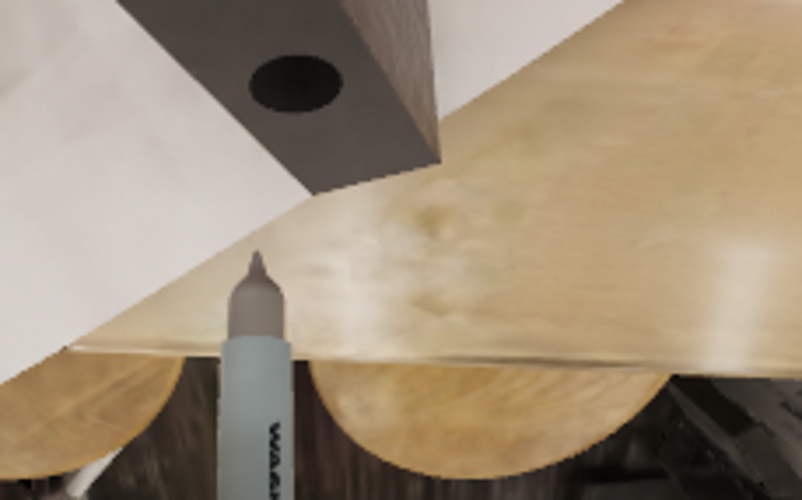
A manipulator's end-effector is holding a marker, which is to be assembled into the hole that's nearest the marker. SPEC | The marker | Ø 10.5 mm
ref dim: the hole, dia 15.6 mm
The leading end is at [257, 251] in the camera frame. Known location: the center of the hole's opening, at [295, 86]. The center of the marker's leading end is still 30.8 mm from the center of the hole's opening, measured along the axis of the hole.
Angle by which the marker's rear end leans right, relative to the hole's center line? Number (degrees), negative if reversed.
1
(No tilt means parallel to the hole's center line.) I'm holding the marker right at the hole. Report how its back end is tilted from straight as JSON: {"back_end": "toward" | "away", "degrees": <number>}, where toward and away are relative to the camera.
{"back_end": "away", "degrees": 3}
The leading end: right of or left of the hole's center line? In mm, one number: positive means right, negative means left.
-5.8
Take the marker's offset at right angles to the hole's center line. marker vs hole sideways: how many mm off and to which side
5.8 mm, left
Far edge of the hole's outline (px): [294, 113]
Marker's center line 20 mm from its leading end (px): [255, 379]
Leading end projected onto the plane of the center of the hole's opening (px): [260, 84]
